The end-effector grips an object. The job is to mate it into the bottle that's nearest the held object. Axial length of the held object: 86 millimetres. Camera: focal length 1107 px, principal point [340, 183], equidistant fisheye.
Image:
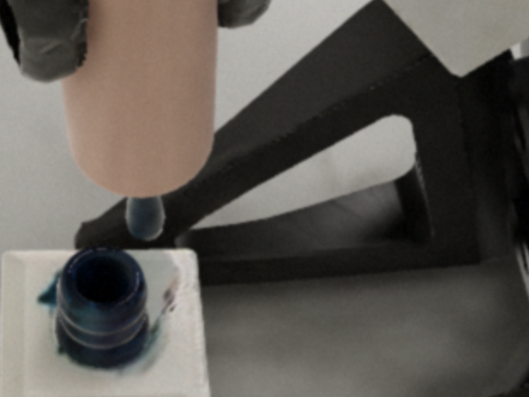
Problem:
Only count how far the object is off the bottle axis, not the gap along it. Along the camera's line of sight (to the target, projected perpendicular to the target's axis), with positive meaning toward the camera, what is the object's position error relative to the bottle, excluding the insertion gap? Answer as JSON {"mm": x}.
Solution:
{"mm": -1}
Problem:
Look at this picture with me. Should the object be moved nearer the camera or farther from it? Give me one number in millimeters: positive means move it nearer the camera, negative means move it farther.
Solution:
+1 mm
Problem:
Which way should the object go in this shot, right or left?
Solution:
It should go left.
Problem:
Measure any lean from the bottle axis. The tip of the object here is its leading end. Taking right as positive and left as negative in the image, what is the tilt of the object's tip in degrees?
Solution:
3°
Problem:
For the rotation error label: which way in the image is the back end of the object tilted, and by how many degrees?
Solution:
Left, 3°
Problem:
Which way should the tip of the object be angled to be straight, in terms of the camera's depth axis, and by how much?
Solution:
Toward the camera, 13°
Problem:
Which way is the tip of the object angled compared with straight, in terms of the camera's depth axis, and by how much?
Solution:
Away from the camera, 13°
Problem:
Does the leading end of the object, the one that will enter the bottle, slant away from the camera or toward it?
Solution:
away
